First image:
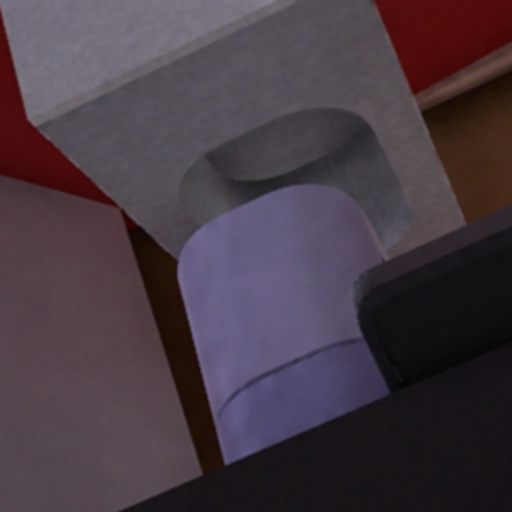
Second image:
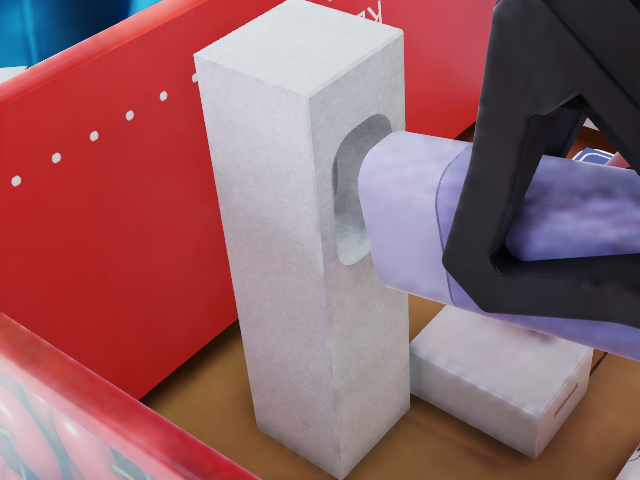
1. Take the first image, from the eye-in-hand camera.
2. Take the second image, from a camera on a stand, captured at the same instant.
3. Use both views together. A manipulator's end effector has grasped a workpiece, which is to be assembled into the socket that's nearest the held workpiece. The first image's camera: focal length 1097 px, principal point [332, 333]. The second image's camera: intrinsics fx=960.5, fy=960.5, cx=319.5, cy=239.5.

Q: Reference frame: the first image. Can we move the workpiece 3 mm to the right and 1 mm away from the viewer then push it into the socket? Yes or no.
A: No. Swing the workpiece's tail end 10.2° away from the viewer, pivoting on its leading end. Then make that move, and push it straight in.
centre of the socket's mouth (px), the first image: [305, 208]
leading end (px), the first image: [304, 291]
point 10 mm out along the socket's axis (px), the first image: [331, 279]
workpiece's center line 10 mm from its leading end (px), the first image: [327, 361]
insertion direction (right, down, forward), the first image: [-0.30, -0.86, 0.41]
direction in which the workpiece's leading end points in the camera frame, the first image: [-0.27, -0.78, 0.56]
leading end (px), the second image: [393, 210]
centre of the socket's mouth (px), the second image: [364, 191]
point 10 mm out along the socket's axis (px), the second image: [399, 205]
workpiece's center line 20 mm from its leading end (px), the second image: [469, 227]
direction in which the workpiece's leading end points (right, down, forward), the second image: [-0.76, -0.21, 0.62]
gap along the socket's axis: 11 mm
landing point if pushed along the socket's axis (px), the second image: [355, 194]
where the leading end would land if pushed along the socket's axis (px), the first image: [277, 216]
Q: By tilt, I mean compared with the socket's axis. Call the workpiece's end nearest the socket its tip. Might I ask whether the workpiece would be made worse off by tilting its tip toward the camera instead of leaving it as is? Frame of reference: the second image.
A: No
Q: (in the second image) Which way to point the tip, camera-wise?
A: Toward the camera.
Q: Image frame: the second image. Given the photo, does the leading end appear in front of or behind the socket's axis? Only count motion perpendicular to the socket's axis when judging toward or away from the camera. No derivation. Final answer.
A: in front
